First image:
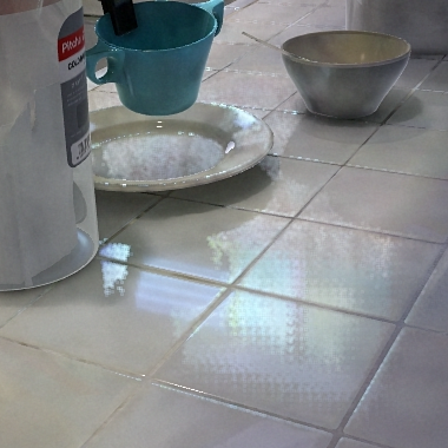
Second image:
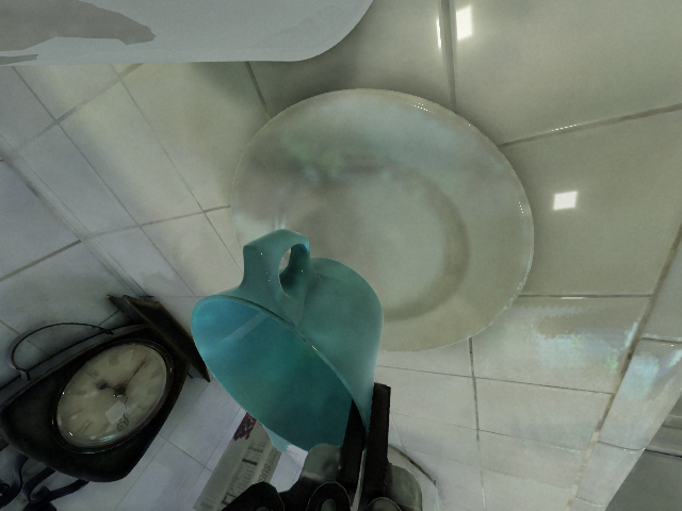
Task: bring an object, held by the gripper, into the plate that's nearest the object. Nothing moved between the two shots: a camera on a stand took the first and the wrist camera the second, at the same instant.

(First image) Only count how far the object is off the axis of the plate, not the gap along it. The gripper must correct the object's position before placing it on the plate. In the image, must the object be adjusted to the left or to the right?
To the left

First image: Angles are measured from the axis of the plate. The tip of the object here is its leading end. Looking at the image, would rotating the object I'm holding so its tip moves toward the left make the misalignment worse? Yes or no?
Yes

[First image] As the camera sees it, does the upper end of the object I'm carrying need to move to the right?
No

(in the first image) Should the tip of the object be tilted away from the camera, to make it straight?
No
